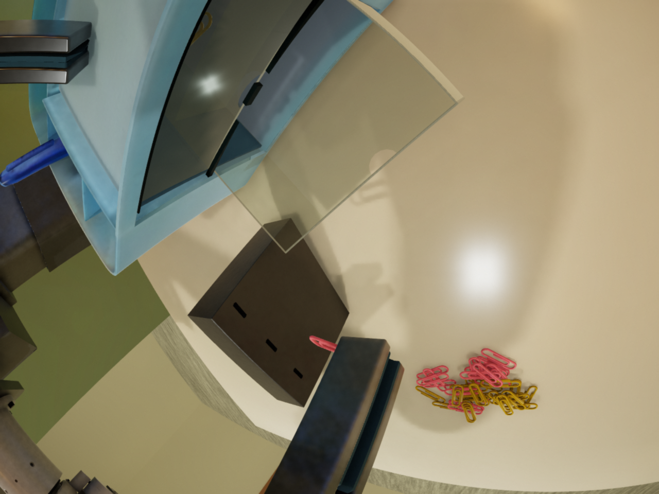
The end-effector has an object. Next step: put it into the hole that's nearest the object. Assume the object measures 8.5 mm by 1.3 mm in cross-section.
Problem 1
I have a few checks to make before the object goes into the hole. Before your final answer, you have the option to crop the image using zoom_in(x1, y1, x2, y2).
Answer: zoom_in(250, 280, 350, 380)
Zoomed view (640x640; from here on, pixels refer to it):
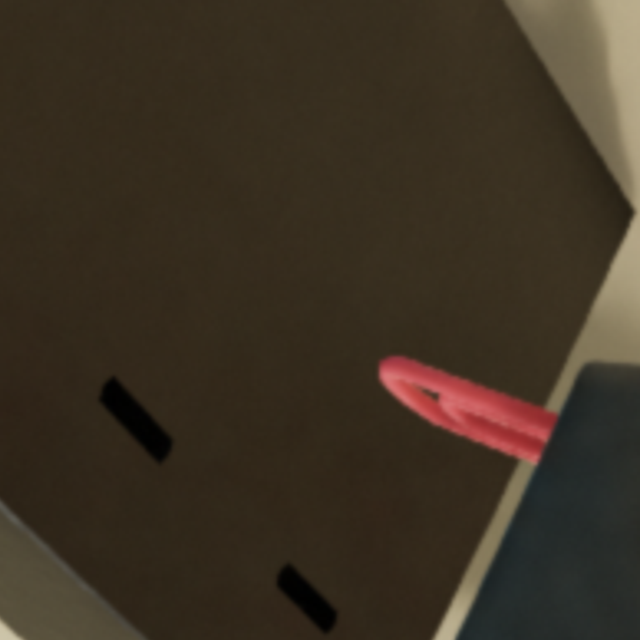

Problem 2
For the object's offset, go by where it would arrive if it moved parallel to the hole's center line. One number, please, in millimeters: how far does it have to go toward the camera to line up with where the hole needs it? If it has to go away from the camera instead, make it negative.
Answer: +1.2 mm

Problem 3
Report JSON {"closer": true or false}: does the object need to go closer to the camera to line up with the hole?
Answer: {"closer": true}

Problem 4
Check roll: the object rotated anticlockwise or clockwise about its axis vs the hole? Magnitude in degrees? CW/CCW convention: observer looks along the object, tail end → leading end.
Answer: anticlockwise, 4°

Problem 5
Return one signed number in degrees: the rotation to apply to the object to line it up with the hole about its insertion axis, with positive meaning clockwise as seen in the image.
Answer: 4

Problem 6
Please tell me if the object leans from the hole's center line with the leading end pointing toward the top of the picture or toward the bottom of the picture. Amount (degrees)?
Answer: up, 12°

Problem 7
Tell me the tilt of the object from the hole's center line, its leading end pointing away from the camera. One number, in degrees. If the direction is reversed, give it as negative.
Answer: 6

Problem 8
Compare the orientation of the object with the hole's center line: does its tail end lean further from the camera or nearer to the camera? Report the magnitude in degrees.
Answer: nearer, 6°

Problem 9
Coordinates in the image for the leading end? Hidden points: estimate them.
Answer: x=388, y=379

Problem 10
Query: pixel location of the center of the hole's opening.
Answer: x=136, y=420

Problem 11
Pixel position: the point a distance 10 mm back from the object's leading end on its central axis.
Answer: x=486, y=417

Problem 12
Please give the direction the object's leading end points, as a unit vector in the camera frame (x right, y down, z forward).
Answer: [-0.71, -0.05, 0.70]

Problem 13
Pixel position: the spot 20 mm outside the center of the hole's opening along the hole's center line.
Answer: x=325, y=449

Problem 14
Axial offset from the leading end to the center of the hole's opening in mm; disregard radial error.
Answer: 24.2 mm

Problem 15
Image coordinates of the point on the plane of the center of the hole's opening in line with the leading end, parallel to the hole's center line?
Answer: x=156, y=353

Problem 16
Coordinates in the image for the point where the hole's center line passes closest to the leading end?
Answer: x=369, y=455

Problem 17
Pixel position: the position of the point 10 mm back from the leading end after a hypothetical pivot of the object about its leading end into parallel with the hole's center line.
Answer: x=500, y=390
